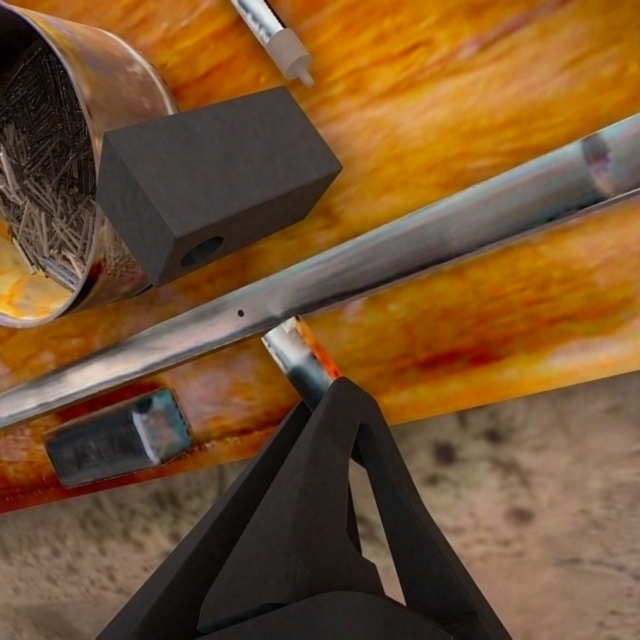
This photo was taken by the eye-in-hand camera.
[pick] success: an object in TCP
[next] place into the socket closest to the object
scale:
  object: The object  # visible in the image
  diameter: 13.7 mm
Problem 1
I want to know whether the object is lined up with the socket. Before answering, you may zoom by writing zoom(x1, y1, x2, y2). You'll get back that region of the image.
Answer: zoom(110, 160, 370, 420)
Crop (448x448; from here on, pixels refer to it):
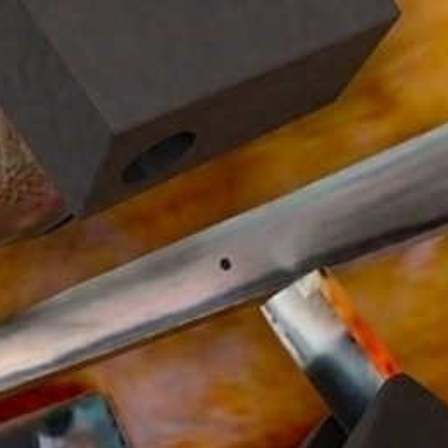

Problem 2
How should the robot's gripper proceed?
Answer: Move the object 6 mm to the left and 4 mm toward the viewer. Then guide it straight in.
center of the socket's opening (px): [158, 158]
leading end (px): [292, 286]
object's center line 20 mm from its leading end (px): [360, 385]
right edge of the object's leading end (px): [325, 263]
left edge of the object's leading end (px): [259, 309]
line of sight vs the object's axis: 84°
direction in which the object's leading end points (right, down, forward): [-0.57, -0.82, 0.08]

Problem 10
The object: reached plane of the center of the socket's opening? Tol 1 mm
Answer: no
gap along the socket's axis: 29 mm
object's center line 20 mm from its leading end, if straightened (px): [361, 385]
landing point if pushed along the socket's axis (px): [194, 144]
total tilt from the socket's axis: 1°
